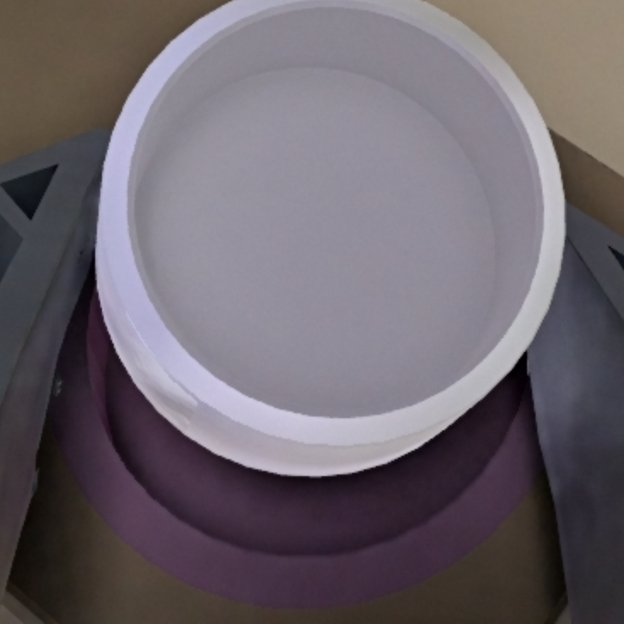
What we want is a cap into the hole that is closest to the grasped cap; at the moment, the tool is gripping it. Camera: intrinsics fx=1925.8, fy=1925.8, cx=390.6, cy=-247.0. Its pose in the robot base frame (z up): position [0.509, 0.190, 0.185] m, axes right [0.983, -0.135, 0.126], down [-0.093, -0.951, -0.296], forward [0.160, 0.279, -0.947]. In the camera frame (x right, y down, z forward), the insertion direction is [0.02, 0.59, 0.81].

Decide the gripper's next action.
Swing the cap's back end 9 degrees left and 10 degrees away from the camera, pivoting on its leading end. Shift the cap 2 mm towards the camera. Then guide it straight in.
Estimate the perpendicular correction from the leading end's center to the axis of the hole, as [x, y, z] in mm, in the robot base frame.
[-0.6, -2.1, 0.7]
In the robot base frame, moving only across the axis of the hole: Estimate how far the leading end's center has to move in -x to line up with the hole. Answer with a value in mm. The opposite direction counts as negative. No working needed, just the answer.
1
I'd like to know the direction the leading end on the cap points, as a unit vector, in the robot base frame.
[-0.06, -0.17, -0.98]
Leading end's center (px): (309, 253)
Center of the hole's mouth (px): (309, 322)
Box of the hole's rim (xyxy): [88, 117, 532, 556]
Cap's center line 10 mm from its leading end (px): (329, 215)
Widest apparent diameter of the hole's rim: 449 px
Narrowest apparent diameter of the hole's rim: 432 px
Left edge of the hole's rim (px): (87, 360)
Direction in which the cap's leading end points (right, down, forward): [-0.16, 0.46, 0.88]
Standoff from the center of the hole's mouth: 6 mm
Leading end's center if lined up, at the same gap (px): (304, 288)
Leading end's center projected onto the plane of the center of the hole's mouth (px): (314, 288)
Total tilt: 13 degrees
